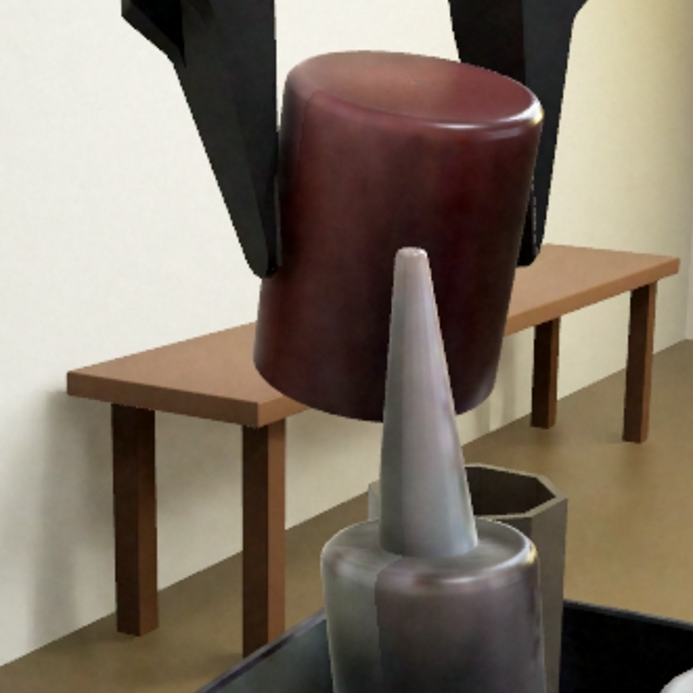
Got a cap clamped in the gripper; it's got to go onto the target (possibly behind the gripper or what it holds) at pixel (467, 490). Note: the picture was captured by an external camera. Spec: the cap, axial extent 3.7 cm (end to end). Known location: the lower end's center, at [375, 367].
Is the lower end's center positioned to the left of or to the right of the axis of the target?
Left
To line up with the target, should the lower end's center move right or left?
Right
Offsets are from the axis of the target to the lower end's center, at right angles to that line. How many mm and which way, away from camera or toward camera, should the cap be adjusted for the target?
6 mm away from the camera.
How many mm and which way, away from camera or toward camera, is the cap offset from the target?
6 mm toward the camera.
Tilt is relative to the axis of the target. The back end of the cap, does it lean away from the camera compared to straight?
No
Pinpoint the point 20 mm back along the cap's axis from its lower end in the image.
[393, 218]
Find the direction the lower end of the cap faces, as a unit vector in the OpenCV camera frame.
[-0.15, 0.89, 0.44]
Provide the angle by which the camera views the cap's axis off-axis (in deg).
65
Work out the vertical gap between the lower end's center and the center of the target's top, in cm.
1.8
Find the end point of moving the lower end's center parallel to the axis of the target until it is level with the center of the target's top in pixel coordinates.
[372, 501]
